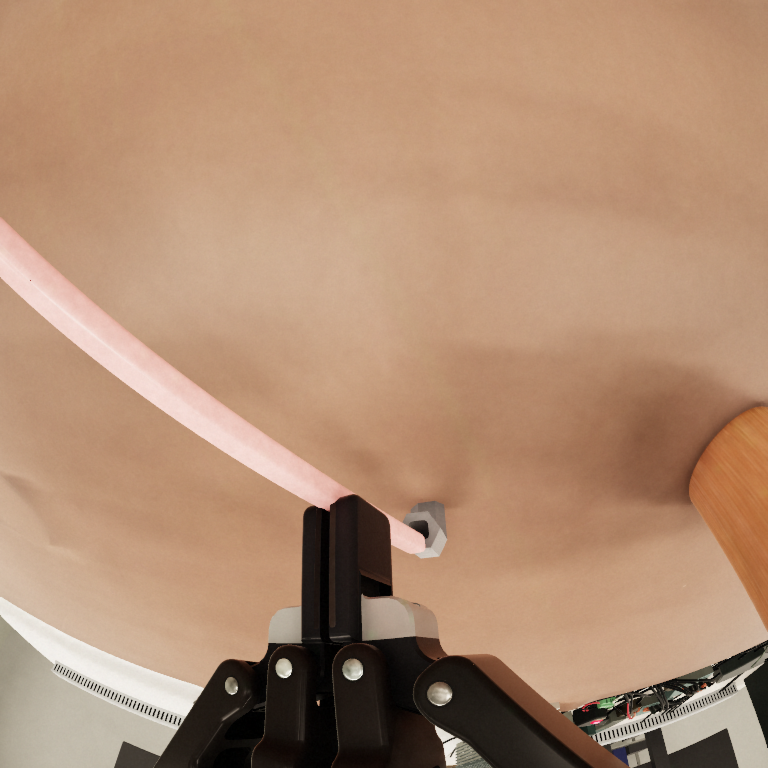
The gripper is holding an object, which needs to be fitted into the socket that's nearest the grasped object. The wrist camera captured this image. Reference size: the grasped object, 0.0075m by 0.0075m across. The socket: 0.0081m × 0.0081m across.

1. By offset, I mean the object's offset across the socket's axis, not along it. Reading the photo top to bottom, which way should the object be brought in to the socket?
Toward the top

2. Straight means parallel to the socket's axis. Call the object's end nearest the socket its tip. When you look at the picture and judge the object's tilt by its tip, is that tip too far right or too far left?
The tip is too far right.

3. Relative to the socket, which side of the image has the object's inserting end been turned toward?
Right

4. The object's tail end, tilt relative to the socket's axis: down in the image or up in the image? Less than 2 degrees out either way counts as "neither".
Up

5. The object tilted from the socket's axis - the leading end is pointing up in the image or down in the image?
Down
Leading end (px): (418, 545)
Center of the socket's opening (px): (418, 530)
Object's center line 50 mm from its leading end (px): (352, 509)
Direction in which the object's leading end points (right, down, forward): [0.45, 0.54, 0.71]
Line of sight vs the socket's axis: 13 degrees

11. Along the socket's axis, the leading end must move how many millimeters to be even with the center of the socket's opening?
Unclear when looking along the axis: about 0 to 8 mm. A look from the side would settle it.
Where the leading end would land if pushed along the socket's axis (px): (418, 545)
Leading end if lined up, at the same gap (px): (418, 529)
